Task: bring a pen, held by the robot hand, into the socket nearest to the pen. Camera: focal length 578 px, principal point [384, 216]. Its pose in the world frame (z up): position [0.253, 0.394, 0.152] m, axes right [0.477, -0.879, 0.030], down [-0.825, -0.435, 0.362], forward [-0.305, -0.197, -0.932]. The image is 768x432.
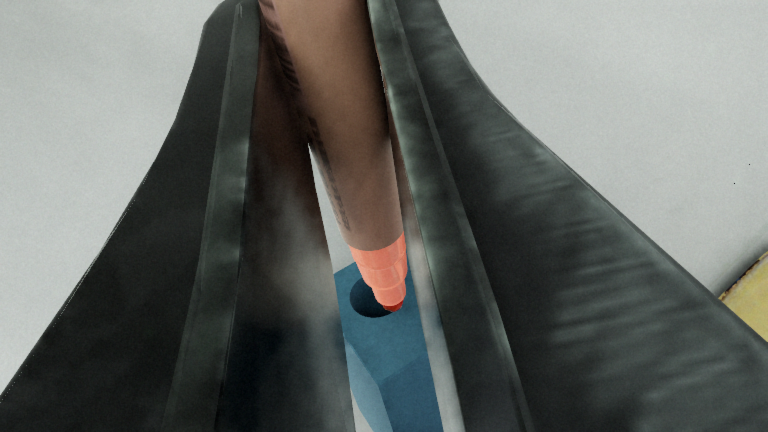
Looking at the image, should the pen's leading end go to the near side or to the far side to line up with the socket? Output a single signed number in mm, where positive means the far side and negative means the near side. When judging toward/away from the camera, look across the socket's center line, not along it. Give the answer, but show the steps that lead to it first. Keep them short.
Leading end at [395, 307], socket at [377, 294]
Gap along the axis ≈ 3.1 mm
Pushed straight in, it lands at [397, 316]
Its miss has a component of 27.1 px to the near side
Scale that way ≈ 3.93 px/mm
Offset = 27.1 / 3.93 = 6.9 mm
Final answer: 6.9

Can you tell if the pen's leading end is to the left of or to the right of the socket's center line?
right

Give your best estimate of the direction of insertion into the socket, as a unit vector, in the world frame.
[-0.71, -0.58, -0.39]

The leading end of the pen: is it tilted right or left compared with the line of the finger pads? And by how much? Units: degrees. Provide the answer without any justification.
0 degrees

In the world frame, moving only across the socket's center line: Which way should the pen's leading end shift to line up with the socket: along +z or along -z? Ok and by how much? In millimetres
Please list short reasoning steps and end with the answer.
Move right ≈ -2.8 mm, along [0.66, -0.75, -0.09]
Move to the far side ≈ 6.9 mm, along [0.24, 0.33, -0.91]
z: -2.8 × -0.09 + 6.9 × -0.91 = -6.0 mm
Final answer: 6.0 mm -z

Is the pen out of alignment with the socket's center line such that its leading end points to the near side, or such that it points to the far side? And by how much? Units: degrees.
5 degrees to the far side

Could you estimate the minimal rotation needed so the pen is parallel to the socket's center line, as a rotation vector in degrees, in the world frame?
[-3, 4, 0]

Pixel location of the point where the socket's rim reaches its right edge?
[404, 286]

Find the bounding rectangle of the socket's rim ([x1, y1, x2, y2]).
[349, 271, 405, 317]
